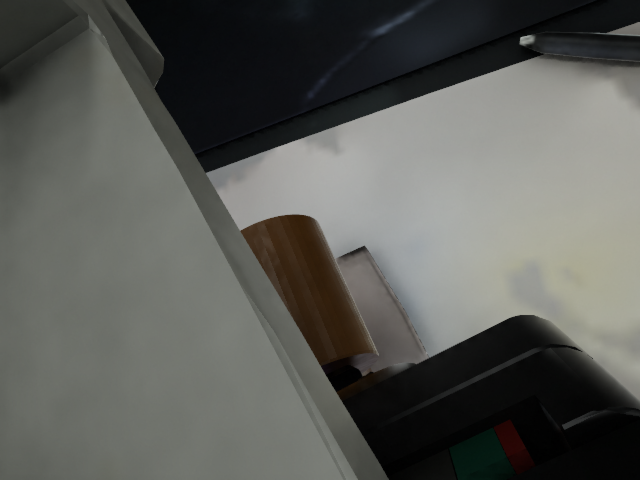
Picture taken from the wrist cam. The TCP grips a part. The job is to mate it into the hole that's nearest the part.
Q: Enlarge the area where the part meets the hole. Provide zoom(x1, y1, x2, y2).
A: zoom(250, 290, 400, 440)
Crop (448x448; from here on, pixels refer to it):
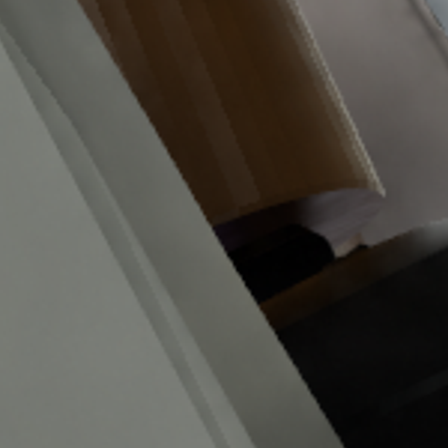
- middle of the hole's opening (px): (213,273)
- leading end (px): (253,258)
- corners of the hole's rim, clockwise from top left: (102,313), (293,221), (319,234), (139,321)
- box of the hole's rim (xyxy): [102, 221, 319, 321]
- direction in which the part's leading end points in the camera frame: [-0.40, -0.84, 0.38]
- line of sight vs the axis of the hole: 78 degrees
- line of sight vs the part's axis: 81 degrees
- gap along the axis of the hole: 1 mm
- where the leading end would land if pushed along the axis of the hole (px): (250,251)
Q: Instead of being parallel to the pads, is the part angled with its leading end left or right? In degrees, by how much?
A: 0 degrees
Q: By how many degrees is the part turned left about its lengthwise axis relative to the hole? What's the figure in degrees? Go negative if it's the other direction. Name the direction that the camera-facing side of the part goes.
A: -9
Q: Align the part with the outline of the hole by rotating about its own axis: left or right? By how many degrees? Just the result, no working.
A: left, 9 degrees
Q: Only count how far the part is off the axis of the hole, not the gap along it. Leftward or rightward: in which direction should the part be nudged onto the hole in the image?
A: Leftward
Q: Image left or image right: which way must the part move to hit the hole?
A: Image left
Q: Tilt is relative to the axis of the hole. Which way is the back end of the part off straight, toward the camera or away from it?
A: Away from the camera, by 3°.
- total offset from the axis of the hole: 4 mm
